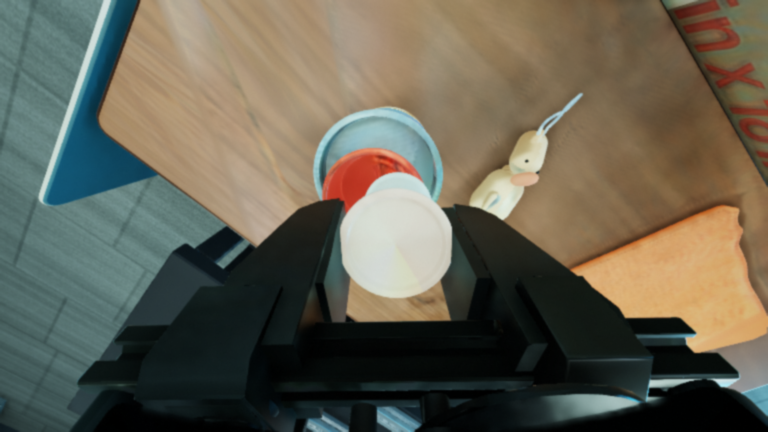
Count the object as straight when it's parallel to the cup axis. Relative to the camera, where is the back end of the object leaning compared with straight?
Toward the camera
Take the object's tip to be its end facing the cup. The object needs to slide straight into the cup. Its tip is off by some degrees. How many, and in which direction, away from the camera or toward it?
10 degrees, away from the camera.
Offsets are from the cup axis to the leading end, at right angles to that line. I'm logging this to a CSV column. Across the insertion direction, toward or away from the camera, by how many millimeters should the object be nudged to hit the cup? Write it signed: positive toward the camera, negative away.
-2.2
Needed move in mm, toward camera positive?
-2.2 mm
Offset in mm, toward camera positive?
2.2 mm
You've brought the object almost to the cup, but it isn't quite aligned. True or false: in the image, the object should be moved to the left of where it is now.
True
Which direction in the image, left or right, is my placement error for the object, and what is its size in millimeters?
Right, 10.9 mm
